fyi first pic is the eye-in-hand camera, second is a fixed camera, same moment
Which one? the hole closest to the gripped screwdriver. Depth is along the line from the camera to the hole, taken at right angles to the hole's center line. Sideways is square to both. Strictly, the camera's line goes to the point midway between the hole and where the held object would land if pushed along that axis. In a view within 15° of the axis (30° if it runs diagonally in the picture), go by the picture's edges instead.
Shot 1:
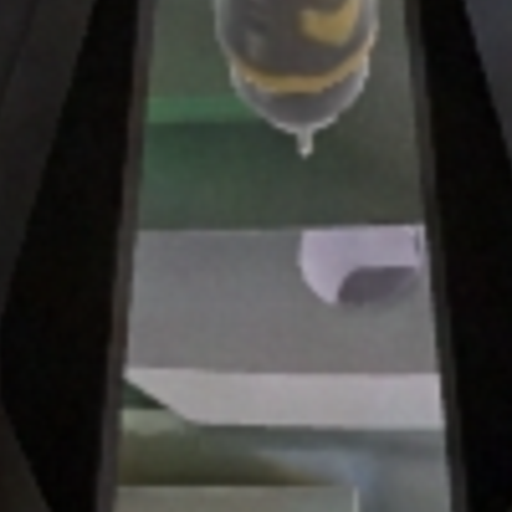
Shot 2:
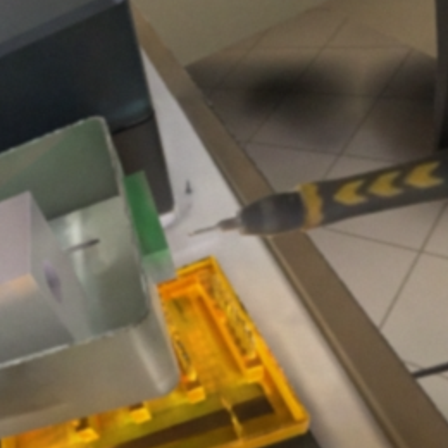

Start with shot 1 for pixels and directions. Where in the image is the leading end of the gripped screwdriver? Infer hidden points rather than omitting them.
(304, 149)
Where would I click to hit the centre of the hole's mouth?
(360, 252)
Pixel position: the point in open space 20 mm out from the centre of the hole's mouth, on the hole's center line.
(341, 217)
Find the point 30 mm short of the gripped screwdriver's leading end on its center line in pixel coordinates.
(298, 45)
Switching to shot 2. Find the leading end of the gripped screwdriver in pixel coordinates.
(188, 234)
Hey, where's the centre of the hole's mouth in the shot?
(53, 282)
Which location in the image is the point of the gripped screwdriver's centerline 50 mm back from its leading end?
(347, 199)
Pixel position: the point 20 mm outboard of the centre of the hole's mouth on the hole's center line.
(105, 263)
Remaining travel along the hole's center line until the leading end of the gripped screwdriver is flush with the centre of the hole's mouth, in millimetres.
50.2 mm
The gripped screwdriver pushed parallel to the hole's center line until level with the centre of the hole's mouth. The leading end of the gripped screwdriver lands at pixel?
(54, 282)
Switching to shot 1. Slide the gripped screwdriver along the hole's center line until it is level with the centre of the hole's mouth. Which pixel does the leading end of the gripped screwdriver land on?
(357, 250)
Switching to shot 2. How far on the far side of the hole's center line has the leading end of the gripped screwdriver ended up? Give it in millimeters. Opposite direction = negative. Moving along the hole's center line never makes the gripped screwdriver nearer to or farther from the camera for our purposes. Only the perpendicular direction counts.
0.5
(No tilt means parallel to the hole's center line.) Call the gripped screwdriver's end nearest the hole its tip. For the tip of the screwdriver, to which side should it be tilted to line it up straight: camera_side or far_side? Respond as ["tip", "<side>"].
["tip", "camera_side"]
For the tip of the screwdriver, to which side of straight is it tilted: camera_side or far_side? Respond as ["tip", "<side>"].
["tip", "far_side"]
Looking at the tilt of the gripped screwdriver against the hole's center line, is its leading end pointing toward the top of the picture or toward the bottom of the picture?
up
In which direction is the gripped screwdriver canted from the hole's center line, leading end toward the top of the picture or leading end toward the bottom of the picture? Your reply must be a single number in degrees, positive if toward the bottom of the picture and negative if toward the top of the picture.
-7
